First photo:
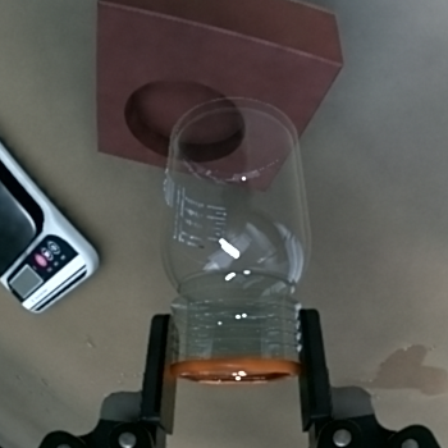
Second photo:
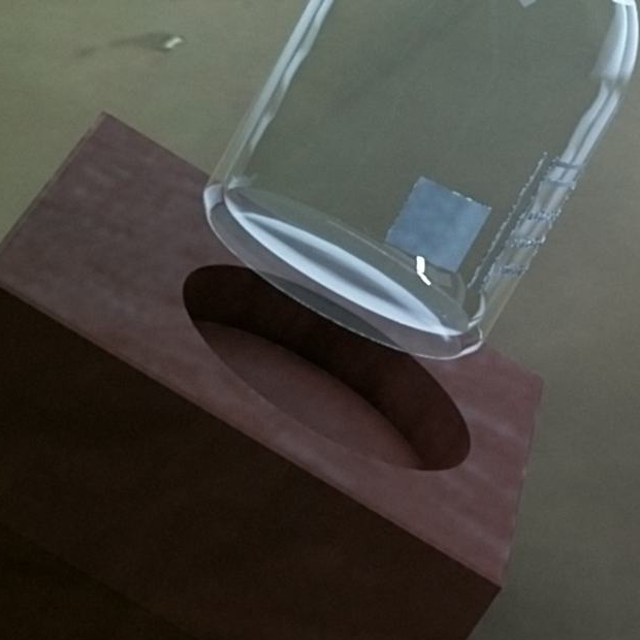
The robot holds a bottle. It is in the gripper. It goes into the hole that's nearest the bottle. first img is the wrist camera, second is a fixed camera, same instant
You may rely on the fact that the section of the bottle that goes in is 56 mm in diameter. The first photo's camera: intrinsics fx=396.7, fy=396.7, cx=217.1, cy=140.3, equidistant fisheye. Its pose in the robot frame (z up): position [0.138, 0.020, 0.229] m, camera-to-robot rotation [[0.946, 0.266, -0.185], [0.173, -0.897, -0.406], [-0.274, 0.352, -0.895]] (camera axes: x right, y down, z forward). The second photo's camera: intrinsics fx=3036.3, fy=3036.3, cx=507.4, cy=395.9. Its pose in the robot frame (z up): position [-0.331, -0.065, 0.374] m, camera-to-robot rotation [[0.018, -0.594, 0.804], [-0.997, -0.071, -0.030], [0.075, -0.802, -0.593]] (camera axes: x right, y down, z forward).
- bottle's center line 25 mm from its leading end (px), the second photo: (403, 161)
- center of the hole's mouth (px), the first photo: (183, 125)
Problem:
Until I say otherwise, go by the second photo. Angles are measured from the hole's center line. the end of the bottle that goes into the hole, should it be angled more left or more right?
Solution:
left
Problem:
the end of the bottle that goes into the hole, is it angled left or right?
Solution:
right
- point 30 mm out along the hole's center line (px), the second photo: (419, 224)
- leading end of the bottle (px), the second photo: (335, 281)
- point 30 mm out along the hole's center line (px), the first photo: (170, 179)
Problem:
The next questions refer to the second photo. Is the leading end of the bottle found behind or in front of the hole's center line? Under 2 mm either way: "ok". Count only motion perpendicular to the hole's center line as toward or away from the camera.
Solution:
behind
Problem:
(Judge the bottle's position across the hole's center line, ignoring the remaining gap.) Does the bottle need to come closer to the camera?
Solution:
Yes.
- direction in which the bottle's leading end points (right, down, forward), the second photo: [-0.49, 0.84, 0.24]
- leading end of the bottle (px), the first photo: (233, 139)
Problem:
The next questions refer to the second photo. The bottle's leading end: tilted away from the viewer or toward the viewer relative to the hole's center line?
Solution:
toward
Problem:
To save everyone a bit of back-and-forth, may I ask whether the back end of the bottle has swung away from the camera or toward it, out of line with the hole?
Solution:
Away
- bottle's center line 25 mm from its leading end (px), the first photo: (234, 185)
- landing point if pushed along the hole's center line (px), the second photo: (320, 304)
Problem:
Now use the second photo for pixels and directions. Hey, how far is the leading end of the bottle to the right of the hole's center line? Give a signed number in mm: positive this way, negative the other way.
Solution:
-6.9
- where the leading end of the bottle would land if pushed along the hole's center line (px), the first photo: (235, 130)
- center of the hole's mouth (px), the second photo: (328, 365)
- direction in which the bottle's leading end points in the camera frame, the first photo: [0.01, -0.76, 0.65]
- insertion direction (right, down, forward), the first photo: [0.13, -0.77, 0.63]
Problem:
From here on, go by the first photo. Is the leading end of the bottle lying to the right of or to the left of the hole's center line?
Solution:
right
